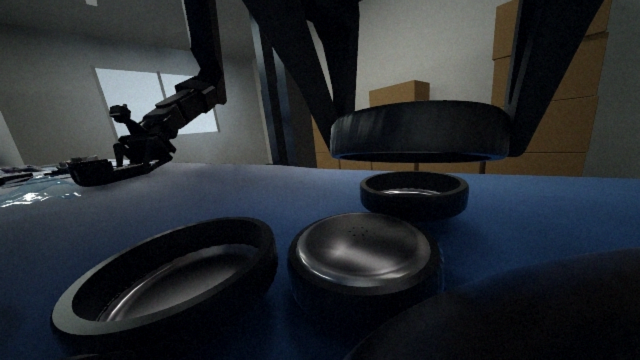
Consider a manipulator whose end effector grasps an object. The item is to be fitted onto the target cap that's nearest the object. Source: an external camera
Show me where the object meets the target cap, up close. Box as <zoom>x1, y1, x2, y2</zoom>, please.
<zoom>290, 60, 570, 340</zoom>
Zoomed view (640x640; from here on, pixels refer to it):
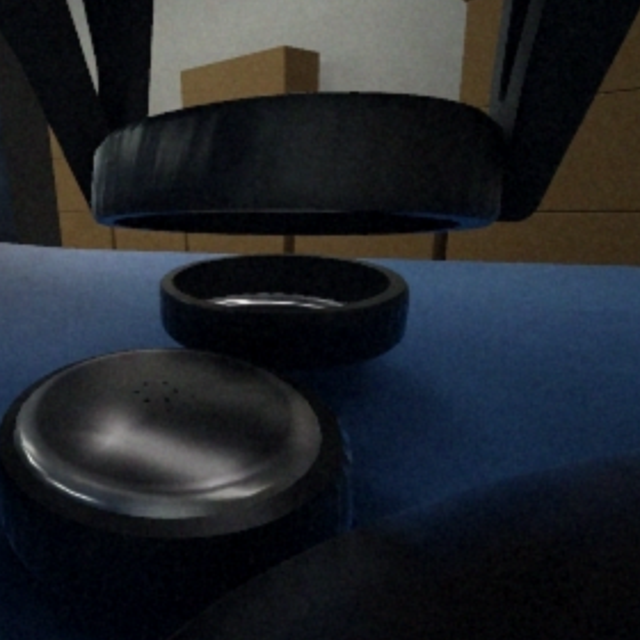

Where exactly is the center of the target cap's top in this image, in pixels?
(155, 391)

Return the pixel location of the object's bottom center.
(264, 226)

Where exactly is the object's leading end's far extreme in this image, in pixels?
(246, 235)

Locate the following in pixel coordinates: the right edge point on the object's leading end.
(472, 229)

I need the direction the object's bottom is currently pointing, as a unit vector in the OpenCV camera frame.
[-0.04, 1.00, 0.04]

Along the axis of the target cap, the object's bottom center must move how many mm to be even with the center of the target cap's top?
25.1 mm

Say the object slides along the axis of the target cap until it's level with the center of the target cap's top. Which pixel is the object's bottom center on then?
(265, 366)

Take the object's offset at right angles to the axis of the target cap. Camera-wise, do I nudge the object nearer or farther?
nearer

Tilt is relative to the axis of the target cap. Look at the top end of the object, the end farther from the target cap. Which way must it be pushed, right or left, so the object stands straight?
Left

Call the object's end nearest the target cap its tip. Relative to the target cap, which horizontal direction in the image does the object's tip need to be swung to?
Right

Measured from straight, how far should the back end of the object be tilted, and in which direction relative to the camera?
13°, toward the camera

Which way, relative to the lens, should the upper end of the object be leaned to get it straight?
Toward the lens
